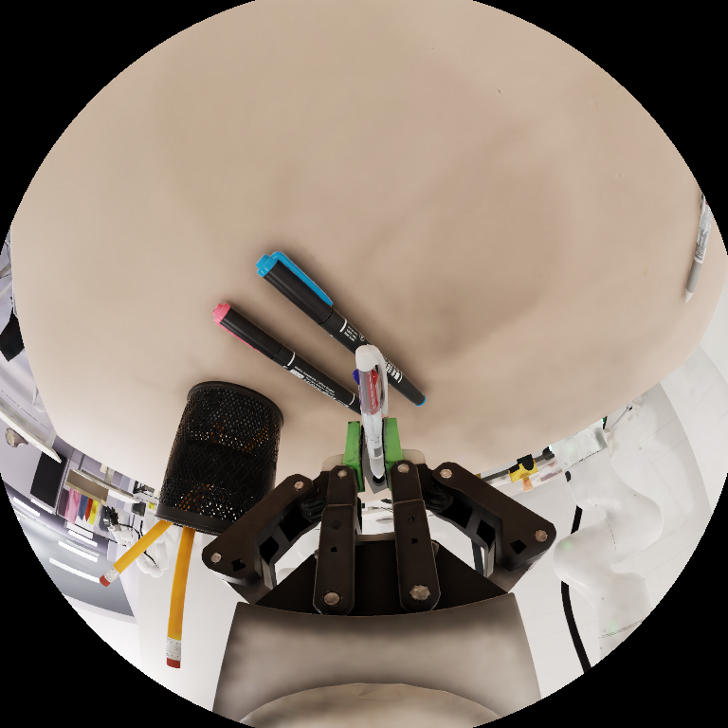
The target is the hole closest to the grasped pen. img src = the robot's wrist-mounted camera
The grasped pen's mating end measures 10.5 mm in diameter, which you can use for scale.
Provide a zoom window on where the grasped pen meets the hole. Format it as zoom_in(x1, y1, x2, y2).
zoom_in(320, 430, 420, 530)
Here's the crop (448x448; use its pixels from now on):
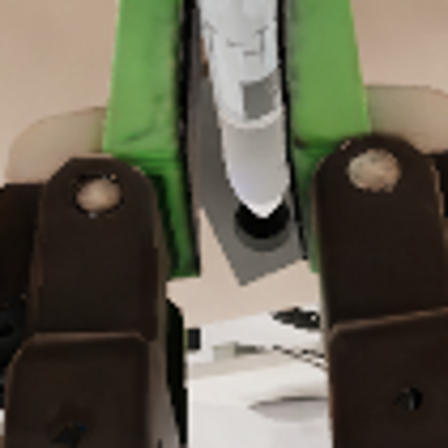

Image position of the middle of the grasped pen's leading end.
x=263, y=208

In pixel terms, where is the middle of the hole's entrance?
x=263, y=223

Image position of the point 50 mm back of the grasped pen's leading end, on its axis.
x=250, y=98

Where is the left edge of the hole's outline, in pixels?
x=233, y=223

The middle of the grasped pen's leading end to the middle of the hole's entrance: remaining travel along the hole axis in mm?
Hard to tell when looking along the axis: about 0 to 12 mm. A side view would settle it.

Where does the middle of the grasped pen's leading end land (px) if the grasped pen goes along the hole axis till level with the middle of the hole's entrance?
x=263, y=207

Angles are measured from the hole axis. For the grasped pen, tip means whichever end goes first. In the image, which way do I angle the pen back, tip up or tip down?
Tip up

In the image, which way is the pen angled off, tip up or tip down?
Tip down

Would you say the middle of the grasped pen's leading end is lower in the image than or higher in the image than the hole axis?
Higher

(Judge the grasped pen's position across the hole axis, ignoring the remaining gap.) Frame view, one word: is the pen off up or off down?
up

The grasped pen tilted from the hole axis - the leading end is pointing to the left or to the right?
Right
